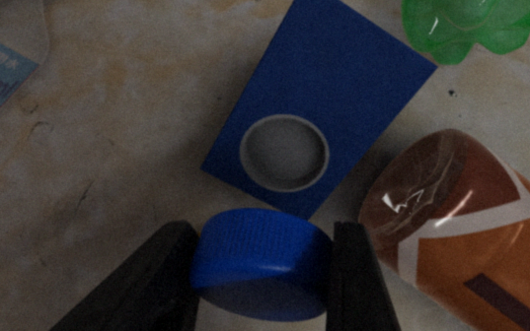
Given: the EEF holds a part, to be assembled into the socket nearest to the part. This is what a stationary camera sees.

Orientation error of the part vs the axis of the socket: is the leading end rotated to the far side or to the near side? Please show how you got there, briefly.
Leading end at (267, 246)
10 mm back along its center line: (259, 293)
If it were straight, that would be at (262, 285)
The difference has a component of 10.1 px to the far side
At about 3.41 px/mm, that's 10.1 / 3.41 = 3.0 mm
Its rear end leans asin(3.0 / 10) = 17° that way, so its leading end points to the near side
So: Near side
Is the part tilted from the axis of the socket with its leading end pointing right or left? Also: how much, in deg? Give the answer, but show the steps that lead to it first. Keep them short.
Leading end at (267, 246)
10 mm back along its center line: (259, 293)
If it were straight, that would be at (262, 285)
The difference has a component of 2.0 px left
At about 5.12 px/mm, that's 2.0 / 5.12 = 0.4 mm
Its rear end leans asin(0.4 / 10) = 2° that way, so its leading end points right
So: Right, 2°
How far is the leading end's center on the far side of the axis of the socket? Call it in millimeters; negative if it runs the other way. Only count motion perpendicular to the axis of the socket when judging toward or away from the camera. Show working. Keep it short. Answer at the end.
Leading end at (267, 246), socket at (284, 155)
Gap along the axis ≈ 48.0 mm
Pushed straight in, it lands at (282, 145)
Its miss has a component of 10.4 px to the near side
Scale that way ≈ 2.39 px/mm
Offset = 10.4 / 2.39 = 4.4 mm
So: -4.4
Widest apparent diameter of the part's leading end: 135 px
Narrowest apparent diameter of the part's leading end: 64 px
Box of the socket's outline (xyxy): [243, 117, 325, 189]
